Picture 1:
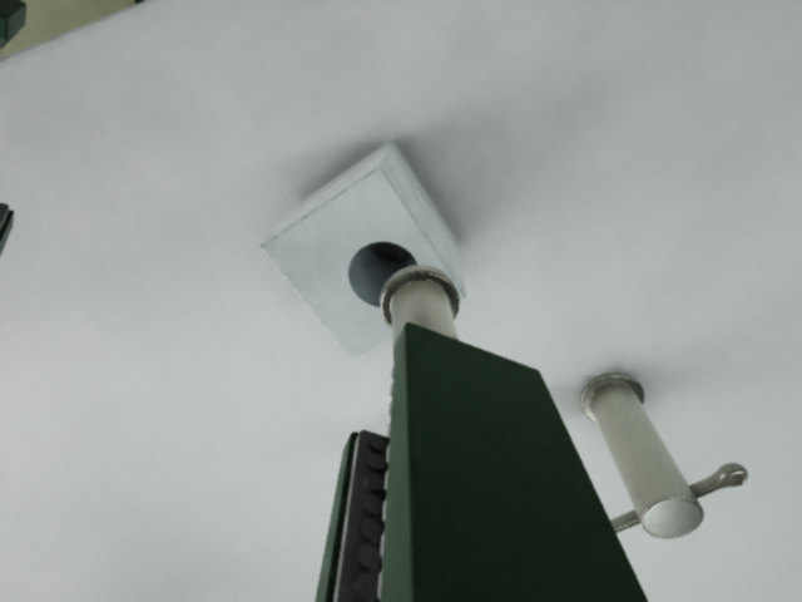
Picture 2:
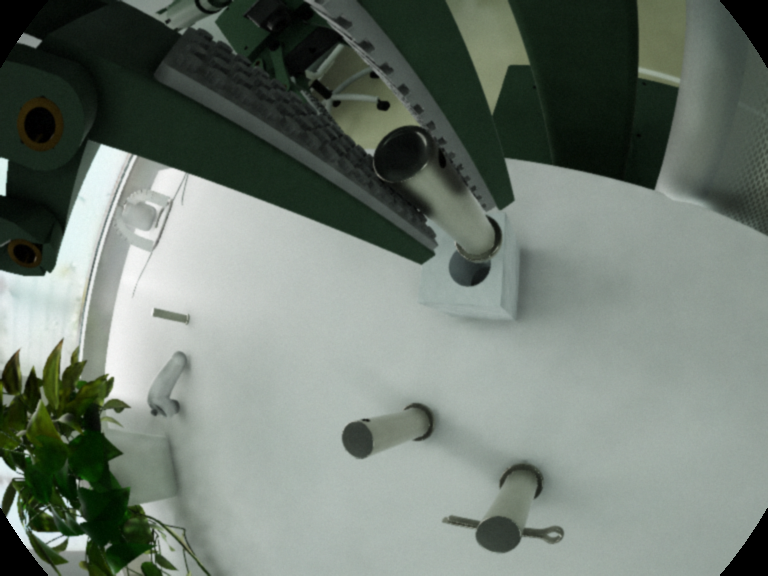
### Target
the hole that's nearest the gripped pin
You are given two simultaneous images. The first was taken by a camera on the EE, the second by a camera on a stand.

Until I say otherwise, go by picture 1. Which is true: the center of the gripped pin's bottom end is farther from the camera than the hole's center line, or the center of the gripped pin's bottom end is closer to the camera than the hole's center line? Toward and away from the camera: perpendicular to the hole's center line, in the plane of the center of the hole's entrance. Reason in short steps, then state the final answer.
Picture 1: leading end at (419, 298), hole at (384, 275)
Picture 2: leading end at (479, 239), hole at (469, 264)
Let g be the gap along the axis, d the offset away from picture 1's camera, and s the offset to the right in picture 1
s ≈ 10.0 mm
In picture 1 it looks 3.5 mm out along the axis: 0.41 g + 0.91 d - 0.07 s = 3.5
In picture 2 it looks -9.6 mm across the axis (down is positive): 1.0 d - 0.03 s = -9.6
Solving: g = 30.9 mm, d = -9.3 mm
Final answer: closer
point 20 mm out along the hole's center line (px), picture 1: (377, 306)
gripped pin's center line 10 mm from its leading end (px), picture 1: (422, 321)
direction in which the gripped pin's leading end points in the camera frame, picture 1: [-0.04, -0.50, 0.87]
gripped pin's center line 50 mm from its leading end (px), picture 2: (429, 181)
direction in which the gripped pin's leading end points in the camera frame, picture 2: [0.51, 0.12, 0.85]
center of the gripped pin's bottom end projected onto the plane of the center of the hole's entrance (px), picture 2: (496, 264)
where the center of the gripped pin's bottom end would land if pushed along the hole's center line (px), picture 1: (421, 251)
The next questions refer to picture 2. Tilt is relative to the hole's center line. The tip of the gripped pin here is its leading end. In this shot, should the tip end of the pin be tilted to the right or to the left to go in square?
It should be tilted to the right.
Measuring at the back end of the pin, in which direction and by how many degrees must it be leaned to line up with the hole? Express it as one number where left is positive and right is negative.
+2°
